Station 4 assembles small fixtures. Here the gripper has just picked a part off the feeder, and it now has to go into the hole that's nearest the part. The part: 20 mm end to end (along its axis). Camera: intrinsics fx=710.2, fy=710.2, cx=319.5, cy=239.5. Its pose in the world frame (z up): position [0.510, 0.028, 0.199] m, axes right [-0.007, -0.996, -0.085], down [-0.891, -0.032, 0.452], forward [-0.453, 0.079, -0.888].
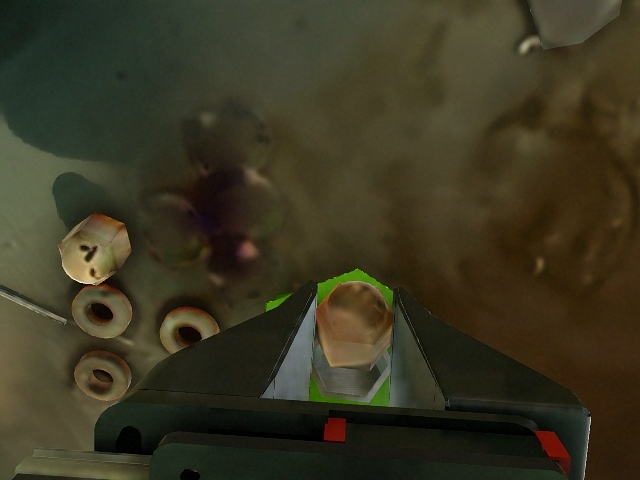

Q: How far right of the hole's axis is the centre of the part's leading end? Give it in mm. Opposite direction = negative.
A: 0
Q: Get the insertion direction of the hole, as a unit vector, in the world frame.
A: [-0.84, 0.07, -0.53]
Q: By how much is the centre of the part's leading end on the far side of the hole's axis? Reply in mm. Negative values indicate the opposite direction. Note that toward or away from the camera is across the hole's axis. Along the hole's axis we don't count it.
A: 0
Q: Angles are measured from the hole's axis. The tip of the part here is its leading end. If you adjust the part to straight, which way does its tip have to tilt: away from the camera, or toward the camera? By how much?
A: Away from the camera, 8 degrees
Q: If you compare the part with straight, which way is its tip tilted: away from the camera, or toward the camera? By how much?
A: Toward the camera, 8 degrees
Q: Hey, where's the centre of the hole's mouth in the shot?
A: [348, 360]
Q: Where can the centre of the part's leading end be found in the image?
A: [352, 342]
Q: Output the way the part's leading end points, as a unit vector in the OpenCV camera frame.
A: [-0.02, 0.63, 0.78]
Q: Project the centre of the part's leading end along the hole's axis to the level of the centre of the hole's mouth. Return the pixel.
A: [349, 361]
